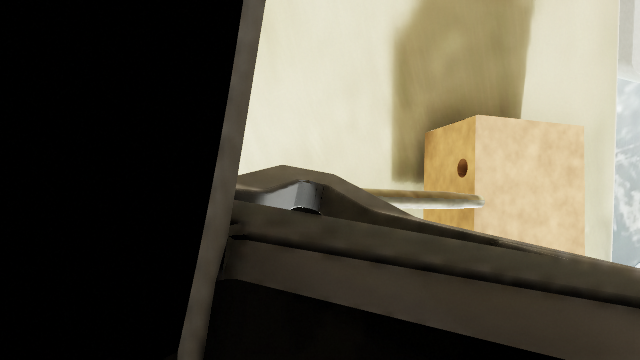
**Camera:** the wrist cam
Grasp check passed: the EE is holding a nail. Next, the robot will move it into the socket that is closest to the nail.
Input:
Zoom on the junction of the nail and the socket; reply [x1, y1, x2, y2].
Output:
[350, 110, 550, 310]
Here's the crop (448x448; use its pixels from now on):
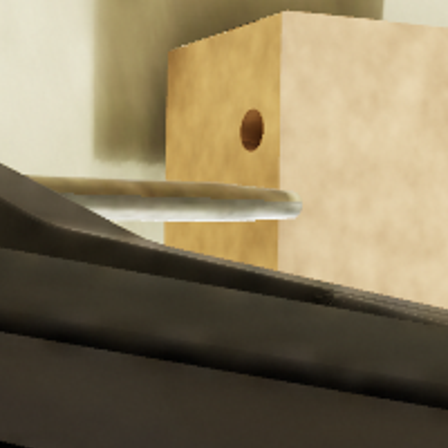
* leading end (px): [293, 204]
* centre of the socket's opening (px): [251, 130]
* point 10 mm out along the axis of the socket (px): [183, 125]
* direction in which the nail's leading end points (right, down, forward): [0.90, 0.04, 0.42]
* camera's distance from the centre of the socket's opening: 15.0 cm
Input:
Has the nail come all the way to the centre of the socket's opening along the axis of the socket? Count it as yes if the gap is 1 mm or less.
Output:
yes
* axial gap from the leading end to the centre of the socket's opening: 0.7 mm
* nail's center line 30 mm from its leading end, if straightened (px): [63, 192]
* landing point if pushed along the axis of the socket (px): [298, 204]
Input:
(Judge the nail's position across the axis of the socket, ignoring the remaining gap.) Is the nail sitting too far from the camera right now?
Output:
No
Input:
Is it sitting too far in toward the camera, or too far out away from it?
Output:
Too far in toward the camera
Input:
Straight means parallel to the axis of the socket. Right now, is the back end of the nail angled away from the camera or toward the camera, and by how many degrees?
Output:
Toward the camera, 10 degrees
